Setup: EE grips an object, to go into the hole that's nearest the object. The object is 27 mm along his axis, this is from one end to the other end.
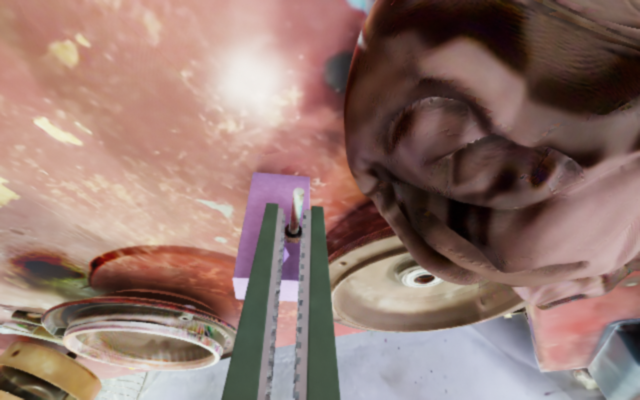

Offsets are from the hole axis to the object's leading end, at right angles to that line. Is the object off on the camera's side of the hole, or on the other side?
the camera's side

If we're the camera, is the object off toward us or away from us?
toward us

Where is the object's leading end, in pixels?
(292, 236)

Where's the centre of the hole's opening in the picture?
(278, 254)

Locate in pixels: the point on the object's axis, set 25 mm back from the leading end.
(296, 194)

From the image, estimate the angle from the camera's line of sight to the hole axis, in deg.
31 degrees

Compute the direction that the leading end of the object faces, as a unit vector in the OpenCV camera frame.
[-0.12, 0.71, 0.70]

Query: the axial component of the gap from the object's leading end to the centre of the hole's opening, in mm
19.4 mm

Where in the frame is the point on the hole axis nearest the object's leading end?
(280, 231)

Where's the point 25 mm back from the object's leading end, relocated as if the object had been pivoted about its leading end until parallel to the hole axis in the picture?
(296, 197)

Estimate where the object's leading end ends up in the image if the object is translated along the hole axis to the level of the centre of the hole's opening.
(290, 259)

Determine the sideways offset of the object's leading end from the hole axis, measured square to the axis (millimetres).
6.1 mm
